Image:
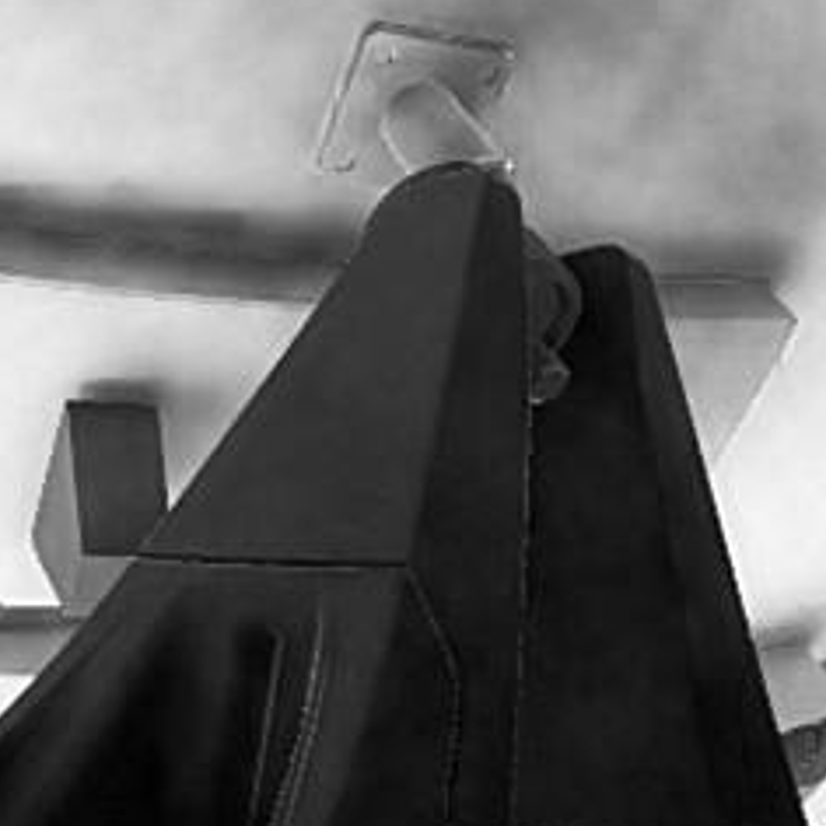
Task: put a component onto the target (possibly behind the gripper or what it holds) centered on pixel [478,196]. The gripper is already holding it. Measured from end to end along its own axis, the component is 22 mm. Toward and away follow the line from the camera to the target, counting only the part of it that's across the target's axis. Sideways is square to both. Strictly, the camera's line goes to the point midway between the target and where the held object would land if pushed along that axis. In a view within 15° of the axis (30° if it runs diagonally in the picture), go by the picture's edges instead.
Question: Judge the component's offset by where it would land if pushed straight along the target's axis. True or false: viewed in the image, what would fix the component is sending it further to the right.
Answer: True

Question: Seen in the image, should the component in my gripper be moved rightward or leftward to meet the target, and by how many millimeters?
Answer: Rightward, 4.8 mm
